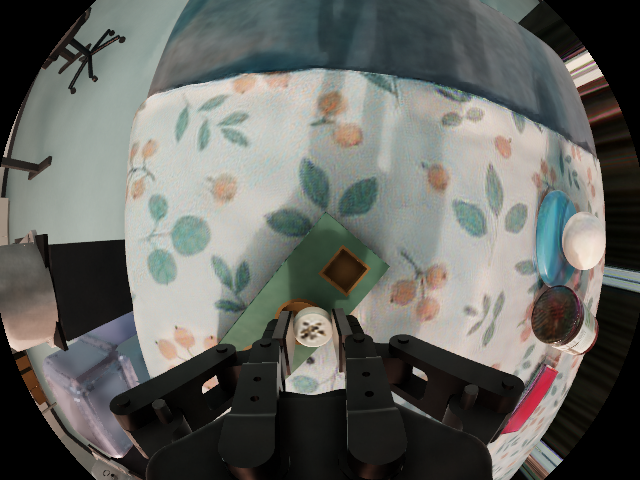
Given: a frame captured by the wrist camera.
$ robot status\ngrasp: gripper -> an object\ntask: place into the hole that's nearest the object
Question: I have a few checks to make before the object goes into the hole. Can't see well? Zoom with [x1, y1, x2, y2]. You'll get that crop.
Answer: [250, 260, 360, 370]
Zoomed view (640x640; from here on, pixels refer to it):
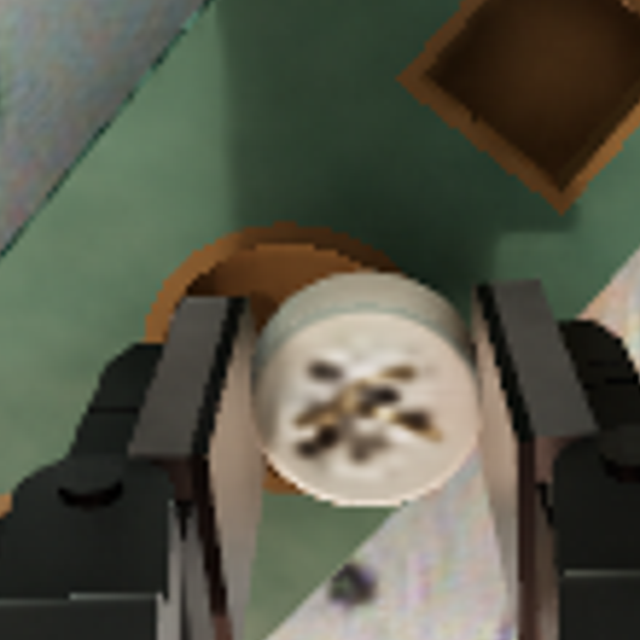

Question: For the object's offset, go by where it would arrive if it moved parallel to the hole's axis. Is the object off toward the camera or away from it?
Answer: toward

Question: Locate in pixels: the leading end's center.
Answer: (366, 371)

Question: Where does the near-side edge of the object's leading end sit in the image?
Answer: (373, 268)

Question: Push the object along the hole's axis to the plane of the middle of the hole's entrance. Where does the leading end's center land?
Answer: (366, 354)

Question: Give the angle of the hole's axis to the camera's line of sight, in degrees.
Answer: 24 deg

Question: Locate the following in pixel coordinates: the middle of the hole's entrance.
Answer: (290, 364)

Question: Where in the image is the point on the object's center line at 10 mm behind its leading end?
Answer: (367, 409)

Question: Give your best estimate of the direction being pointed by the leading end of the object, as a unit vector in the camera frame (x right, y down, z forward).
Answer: [-0.03, -0.04, 1.00]

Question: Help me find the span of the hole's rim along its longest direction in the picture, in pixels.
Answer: 257 px

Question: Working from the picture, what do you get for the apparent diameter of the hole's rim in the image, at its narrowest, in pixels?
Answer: 229 px

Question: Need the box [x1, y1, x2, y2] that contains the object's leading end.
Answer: [255, 267, 477, 467]

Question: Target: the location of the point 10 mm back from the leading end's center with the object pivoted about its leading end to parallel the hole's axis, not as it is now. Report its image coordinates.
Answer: (367, 410)
